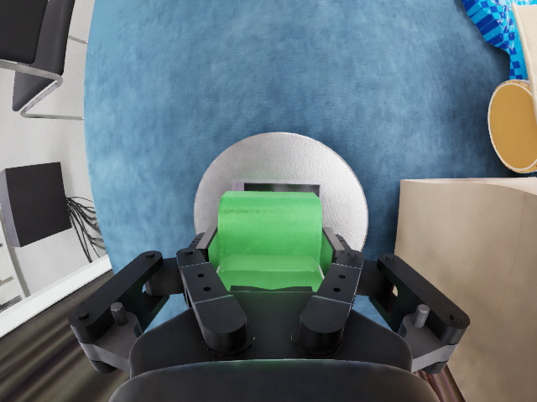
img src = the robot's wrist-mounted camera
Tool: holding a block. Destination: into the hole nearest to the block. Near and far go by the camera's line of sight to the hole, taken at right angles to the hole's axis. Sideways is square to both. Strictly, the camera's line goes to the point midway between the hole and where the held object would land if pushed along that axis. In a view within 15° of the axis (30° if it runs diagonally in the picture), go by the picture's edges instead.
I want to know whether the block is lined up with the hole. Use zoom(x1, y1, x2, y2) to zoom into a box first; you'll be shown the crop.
zoom(200, 130, 360, 290)
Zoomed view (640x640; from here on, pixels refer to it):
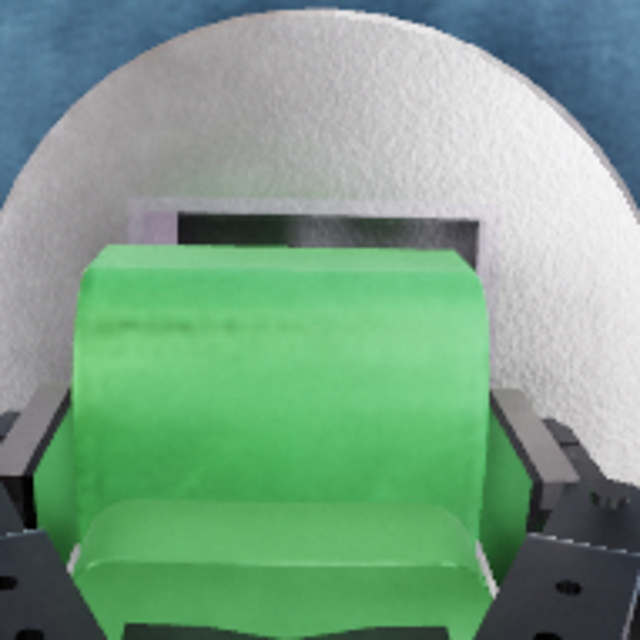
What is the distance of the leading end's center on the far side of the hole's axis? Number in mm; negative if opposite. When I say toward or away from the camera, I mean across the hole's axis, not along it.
6.0
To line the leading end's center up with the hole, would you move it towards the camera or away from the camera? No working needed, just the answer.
Towards
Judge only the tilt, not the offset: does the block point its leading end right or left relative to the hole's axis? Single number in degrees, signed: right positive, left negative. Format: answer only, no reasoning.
-9
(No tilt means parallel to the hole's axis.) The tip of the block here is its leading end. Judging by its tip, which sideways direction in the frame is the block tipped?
Left
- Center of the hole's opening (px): [308, 382]
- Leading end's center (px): [277, 413]
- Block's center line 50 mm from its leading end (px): [280, 536]
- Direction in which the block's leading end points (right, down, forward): [0.00, -0.22, 0.98]
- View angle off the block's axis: 20°
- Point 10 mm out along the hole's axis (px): [301, 398]
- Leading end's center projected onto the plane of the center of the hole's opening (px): [282, 403]
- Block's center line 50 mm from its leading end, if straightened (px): [219, 526]
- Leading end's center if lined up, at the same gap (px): [304, 391]
